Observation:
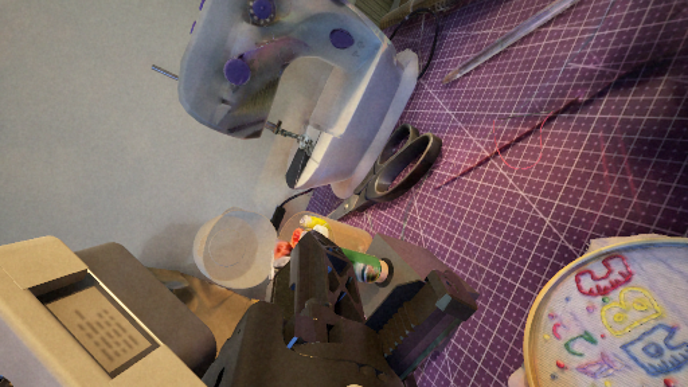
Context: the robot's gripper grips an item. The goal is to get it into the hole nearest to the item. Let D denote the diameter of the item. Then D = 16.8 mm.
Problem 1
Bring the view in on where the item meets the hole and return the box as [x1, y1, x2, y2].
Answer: [310, 200, 450, 340]
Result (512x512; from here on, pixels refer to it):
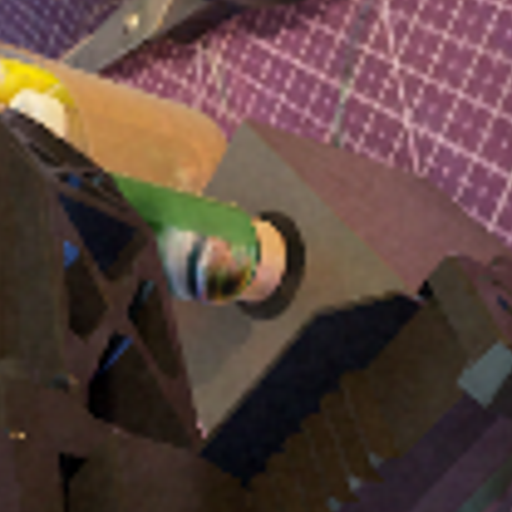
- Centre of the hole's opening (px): (266, 264)
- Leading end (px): (257, 261)
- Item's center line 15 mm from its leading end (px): (188, 245)
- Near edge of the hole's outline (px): (303, 273)
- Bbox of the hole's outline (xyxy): [230, 210, 305, 321]
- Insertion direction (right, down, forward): [0.80, 0.31, 0.51]
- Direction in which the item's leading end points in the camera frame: [0.81, 0.30, 0.51]
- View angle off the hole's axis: 48 degrees
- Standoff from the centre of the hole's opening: 0.4 mm
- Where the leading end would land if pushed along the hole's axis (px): (259, 262)
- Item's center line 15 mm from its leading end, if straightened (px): (188, 245)
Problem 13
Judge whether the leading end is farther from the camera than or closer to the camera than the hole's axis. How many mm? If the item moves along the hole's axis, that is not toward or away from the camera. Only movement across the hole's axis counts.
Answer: 1.8 mm farther
